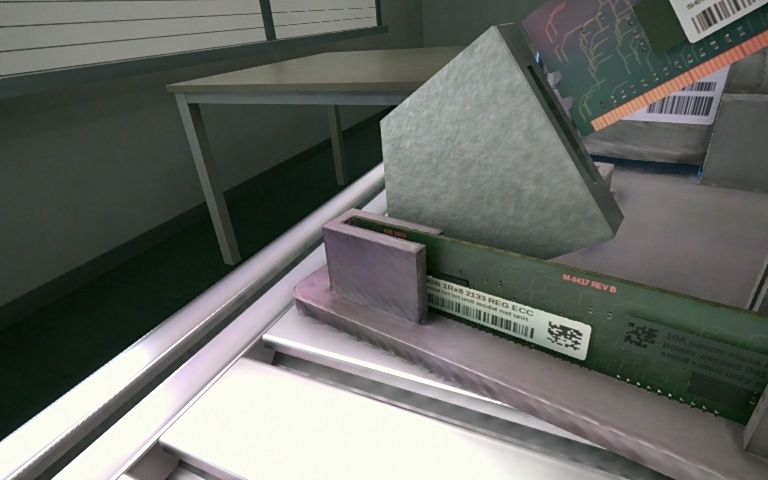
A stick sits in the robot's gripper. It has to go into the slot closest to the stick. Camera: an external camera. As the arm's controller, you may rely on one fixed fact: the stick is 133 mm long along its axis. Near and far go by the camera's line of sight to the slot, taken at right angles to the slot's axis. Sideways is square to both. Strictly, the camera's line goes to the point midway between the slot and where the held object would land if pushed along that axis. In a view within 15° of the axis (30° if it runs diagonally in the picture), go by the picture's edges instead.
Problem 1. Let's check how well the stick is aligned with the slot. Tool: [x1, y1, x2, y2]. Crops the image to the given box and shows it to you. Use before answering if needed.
[390, 0, 710, 320]
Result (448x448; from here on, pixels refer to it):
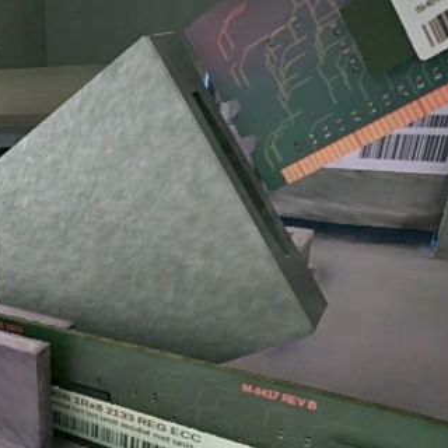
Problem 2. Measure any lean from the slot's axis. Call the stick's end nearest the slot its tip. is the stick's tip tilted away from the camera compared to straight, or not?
no
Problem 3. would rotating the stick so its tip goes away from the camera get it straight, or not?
yes
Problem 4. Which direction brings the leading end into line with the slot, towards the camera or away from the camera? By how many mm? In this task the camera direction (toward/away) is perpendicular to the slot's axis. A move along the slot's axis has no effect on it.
0.4 mm away
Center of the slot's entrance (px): (242, 174)
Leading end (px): (227, 112)
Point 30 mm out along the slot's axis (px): (447, 60)
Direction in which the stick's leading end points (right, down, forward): [-0.72, 0.36, 0.60]
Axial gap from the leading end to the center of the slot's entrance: 3.0 mm
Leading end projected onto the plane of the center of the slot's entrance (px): (212, 122)
